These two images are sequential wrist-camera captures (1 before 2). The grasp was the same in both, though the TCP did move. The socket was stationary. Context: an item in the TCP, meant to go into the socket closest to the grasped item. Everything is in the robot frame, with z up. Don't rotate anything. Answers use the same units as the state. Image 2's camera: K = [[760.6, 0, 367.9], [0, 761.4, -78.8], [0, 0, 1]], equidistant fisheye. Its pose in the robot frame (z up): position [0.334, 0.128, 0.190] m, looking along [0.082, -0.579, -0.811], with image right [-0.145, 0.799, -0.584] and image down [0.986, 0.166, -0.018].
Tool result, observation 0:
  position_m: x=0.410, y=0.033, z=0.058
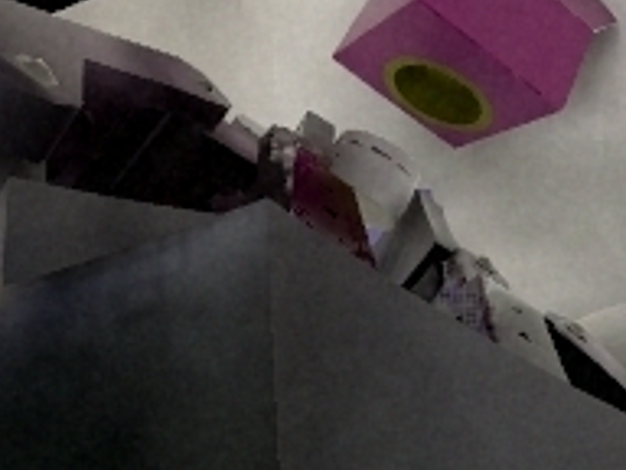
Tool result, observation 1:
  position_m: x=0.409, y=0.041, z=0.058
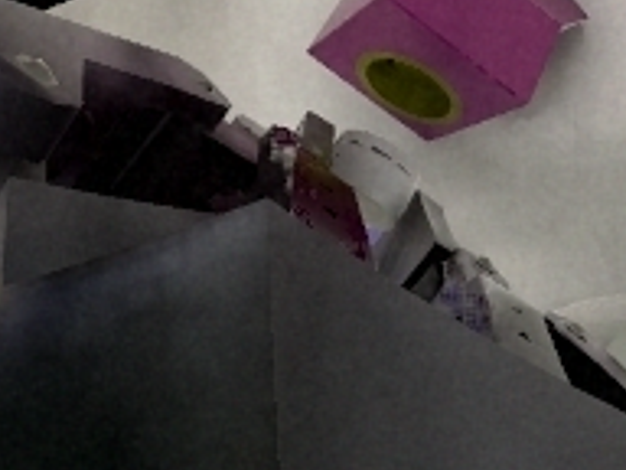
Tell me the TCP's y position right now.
0.041

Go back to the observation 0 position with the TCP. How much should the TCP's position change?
x=0.001, y=-0.008, z=0.000

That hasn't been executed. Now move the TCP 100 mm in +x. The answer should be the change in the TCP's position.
x=0.100, y=0.000, z=0.000
